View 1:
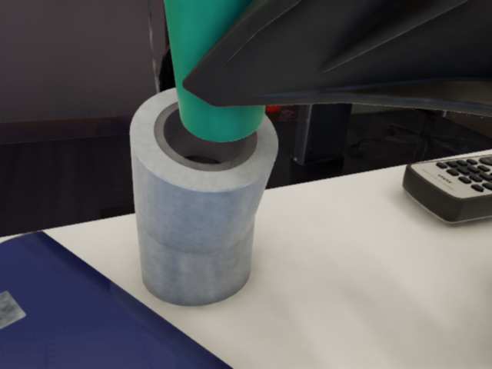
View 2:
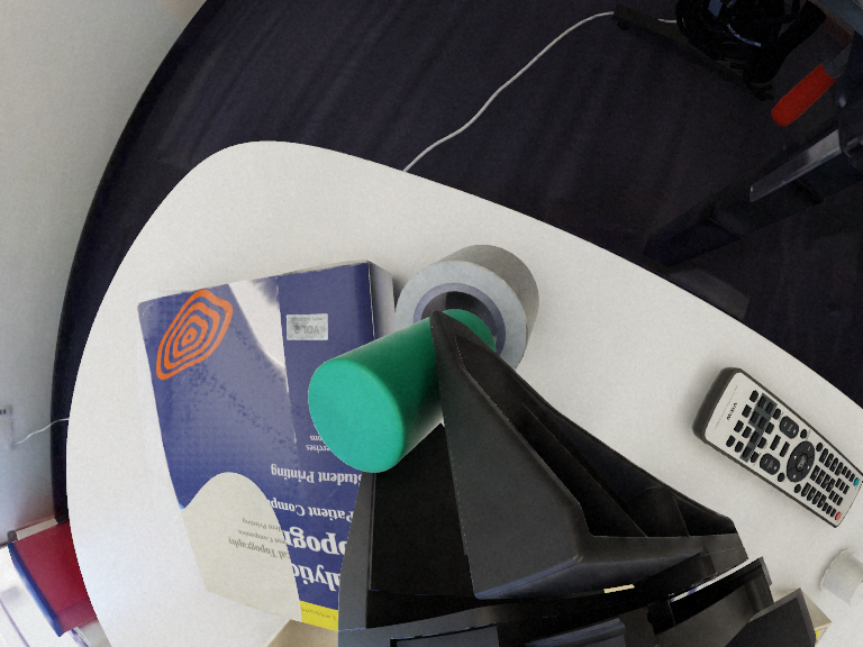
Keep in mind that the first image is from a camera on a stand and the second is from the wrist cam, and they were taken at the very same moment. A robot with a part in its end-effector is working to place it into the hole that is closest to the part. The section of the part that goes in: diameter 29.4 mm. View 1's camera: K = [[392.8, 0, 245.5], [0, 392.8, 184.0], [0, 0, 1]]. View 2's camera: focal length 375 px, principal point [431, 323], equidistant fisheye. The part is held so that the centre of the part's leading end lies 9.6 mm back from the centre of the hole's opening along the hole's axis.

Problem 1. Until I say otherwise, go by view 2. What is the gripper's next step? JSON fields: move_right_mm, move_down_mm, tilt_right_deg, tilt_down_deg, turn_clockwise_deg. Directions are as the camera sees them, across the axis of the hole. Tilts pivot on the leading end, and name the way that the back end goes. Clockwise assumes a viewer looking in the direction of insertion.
{"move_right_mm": -3.6, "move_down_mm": -2.8, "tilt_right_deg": 7, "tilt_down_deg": 6, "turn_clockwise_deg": 0}
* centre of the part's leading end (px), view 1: [222, 113]
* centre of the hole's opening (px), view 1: [206, 131]
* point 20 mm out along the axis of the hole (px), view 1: [213, 87]
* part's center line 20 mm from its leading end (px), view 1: [220, 63]
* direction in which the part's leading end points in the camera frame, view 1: [-0.01, 0.63, 0.78]
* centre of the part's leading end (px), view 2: [458, 348]
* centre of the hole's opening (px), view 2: [457, 330]
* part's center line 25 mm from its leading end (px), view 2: [424, 369]
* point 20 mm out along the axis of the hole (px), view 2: [439, 351]
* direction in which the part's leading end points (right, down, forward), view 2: [0.47, -0.21, 0.86]
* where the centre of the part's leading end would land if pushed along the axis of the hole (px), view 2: [466, 338]
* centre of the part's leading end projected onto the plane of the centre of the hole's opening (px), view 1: [219, 133]
